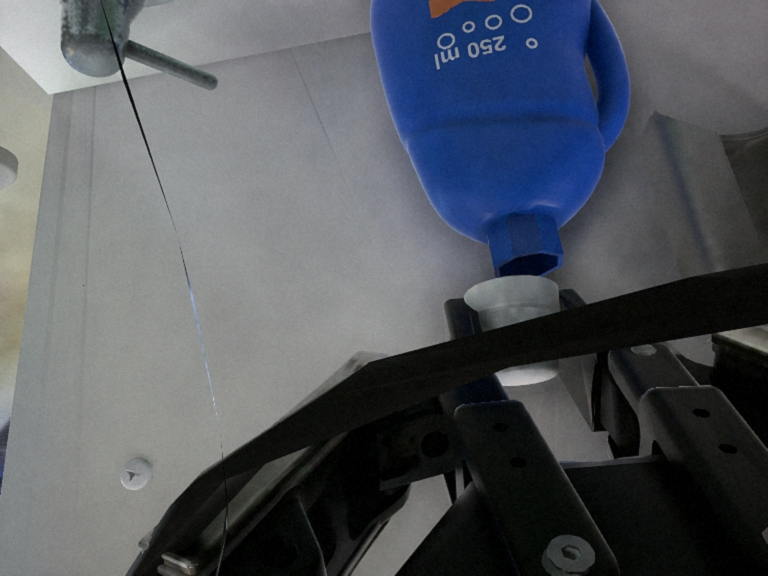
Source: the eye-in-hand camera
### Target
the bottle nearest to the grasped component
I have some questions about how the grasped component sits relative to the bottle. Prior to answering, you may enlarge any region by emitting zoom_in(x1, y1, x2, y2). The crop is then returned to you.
zoom_in(410, 230, 630, 450)
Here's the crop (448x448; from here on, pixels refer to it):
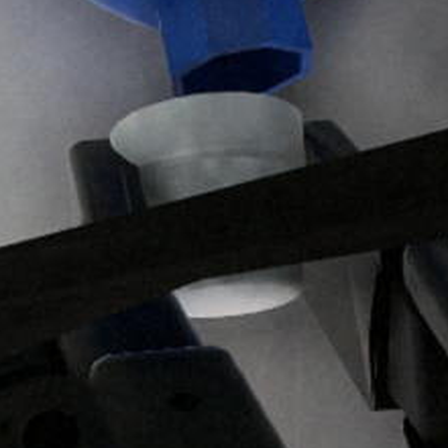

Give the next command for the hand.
Tilt the grasped component's tail end 3 degrees to the right, pivoting on its leading end. Shift the grasped component 6 mm to the right and 2 mm further from the camera. Then push it straight on.

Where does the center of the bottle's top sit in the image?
(241, 74)

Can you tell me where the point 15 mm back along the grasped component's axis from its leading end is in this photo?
(219, 235)

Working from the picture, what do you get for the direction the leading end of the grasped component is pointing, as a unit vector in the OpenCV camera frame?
[-0.06, -0.93, 0.37]

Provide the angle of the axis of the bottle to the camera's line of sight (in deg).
68 degrees

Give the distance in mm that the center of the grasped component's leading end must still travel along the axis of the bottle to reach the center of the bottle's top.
7 mm

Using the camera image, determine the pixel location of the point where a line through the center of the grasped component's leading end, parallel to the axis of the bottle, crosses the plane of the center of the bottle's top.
(194, 79)
